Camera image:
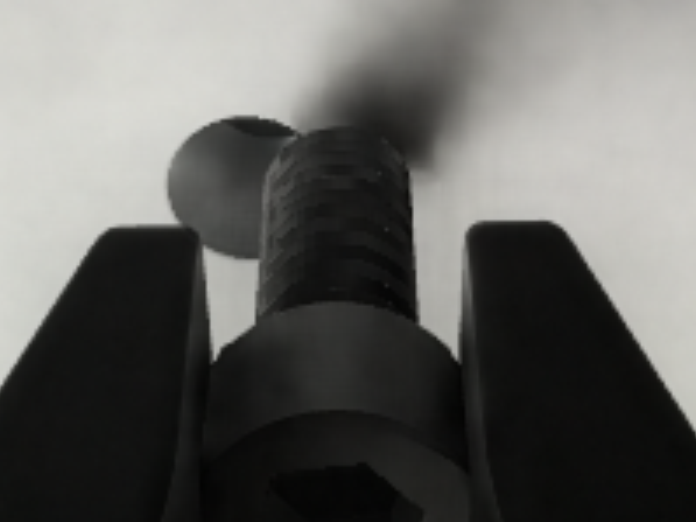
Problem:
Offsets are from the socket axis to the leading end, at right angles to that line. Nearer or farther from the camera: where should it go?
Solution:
farther
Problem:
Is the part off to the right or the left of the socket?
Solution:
It's off to the right.
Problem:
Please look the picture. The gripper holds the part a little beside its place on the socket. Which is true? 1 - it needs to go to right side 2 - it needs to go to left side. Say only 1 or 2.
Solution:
2
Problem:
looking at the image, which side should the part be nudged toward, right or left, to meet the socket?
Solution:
left
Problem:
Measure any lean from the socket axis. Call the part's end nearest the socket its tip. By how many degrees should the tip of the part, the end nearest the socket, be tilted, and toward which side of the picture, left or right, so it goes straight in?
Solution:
3° to the right
